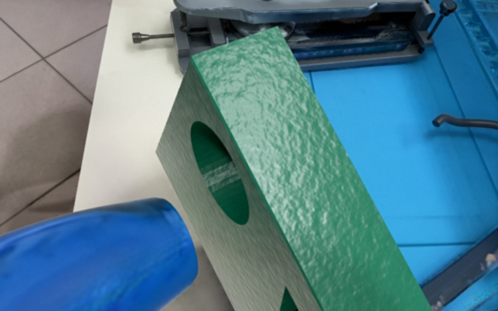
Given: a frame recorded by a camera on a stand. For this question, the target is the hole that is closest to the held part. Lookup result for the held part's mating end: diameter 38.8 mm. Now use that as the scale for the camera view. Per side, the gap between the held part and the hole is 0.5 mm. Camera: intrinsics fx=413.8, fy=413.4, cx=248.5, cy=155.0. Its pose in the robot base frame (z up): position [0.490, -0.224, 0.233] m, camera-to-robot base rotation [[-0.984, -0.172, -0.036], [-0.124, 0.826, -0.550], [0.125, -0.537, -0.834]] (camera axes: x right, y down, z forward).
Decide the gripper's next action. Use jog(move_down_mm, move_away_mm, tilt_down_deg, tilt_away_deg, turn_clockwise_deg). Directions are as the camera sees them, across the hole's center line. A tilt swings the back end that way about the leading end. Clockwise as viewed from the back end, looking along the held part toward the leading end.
jog(-13.1, 2.3, 4, 10, 0)

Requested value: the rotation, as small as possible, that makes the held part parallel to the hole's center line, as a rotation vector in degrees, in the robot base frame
[-7, 8, 0]

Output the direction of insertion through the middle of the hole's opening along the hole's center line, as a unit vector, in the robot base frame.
[-0.77, -0.64, 0.00]

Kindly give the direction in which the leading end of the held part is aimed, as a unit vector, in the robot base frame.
[-0.75, -0.64, -0.18]
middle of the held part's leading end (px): (178, 237)
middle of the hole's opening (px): (217, 173)
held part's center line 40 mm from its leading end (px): (47, 297)
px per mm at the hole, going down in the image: 2.9
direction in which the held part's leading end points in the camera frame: [0.80, -0.30, 0.53]
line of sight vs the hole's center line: 73°
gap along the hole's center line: 22.3 mm
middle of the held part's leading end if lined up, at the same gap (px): (159, 202)
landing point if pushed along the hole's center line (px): (236, 206)
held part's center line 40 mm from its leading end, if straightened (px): (52, 304)
